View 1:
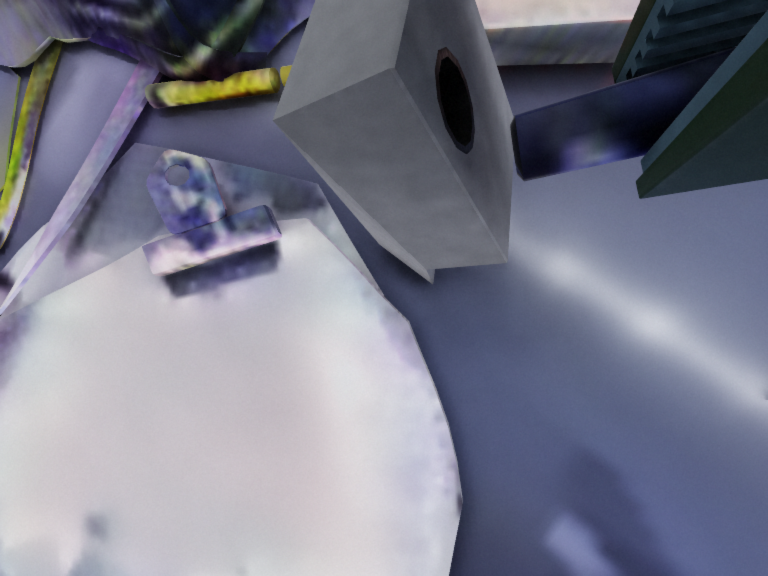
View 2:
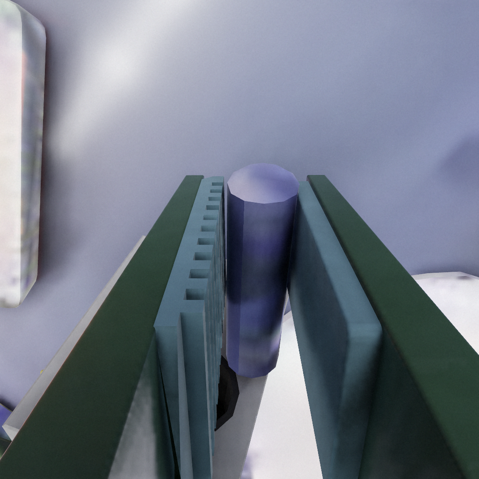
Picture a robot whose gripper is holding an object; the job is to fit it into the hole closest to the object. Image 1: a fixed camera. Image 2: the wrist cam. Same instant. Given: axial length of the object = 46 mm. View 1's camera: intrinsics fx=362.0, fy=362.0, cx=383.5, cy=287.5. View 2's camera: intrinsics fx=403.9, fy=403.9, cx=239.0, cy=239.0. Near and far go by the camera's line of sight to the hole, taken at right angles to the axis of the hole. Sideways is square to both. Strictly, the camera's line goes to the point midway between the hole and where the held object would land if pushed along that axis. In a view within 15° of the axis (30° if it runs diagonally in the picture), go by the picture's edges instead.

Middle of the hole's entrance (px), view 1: [457, 103]
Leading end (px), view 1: [513, 150]
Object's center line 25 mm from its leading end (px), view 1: [669, 110]
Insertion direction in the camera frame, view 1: [-0.84, 0.05, 0.54]
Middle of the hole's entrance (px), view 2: [198, 388]
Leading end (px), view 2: [252, 358]
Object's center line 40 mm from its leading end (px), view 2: [259, 208]
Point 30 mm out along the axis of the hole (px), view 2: [204, 313]
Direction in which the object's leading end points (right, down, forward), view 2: [-0.02, 0.83, 0.56]
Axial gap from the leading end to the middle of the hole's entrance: 10.5 mm
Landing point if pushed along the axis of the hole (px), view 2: [246, 380]
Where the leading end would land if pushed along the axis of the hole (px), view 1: [462, 163]

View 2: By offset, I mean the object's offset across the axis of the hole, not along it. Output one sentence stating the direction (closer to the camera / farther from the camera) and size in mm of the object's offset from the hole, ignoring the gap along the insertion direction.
The object is 4.2 mm farther from the camera.

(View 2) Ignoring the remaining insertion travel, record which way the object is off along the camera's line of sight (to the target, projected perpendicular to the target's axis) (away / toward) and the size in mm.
Away, 4.2 mm

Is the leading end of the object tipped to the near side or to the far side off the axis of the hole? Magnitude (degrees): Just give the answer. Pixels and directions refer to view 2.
Near side, 8.1°

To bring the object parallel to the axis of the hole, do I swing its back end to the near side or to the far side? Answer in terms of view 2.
Near side

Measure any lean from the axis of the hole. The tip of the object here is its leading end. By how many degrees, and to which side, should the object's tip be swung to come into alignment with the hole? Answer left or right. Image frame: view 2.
6.0 degrees, left

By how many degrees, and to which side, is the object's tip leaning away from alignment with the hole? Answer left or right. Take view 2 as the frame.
6.0 degrees, right
